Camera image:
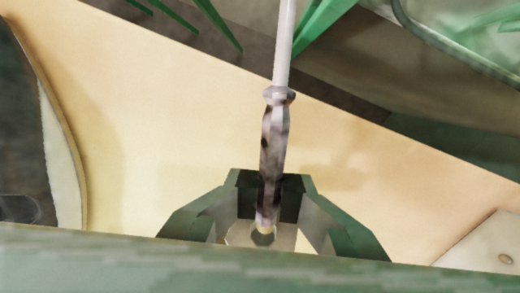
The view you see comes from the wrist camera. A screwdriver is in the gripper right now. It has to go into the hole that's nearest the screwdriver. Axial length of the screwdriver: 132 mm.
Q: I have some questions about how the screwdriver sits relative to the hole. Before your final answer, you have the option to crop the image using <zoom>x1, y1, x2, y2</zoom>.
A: <zoom>190, 160, 310, 280</zoom>
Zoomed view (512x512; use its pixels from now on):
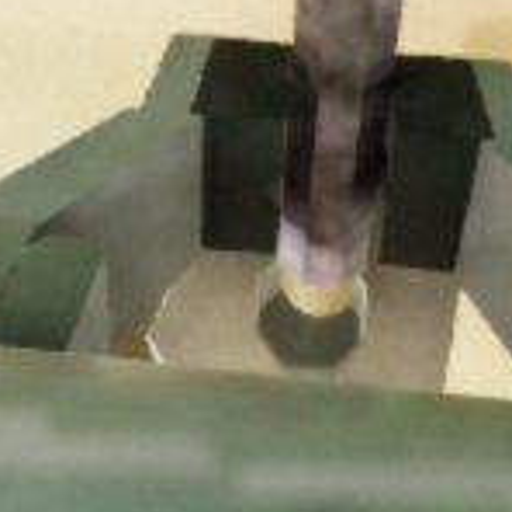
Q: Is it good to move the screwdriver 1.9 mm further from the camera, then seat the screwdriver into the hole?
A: No. That move goes the wrong way. Tilt the screwdriver's tail end 19.6 degrees nearer to the camera, pivoting on its leading end. Shift the screwdriver 1.9 mm nearer to the camera. Then slide it straight in.
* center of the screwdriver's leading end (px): (318, 284)
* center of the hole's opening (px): (310, 304)
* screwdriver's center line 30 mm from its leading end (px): (337, 101)
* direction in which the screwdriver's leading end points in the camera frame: [-0.06, 0.91, 0.41]
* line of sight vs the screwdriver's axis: 38.9 degrees
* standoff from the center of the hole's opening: 1.8 mm
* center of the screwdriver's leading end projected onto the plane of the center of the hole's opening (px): (318, 289)
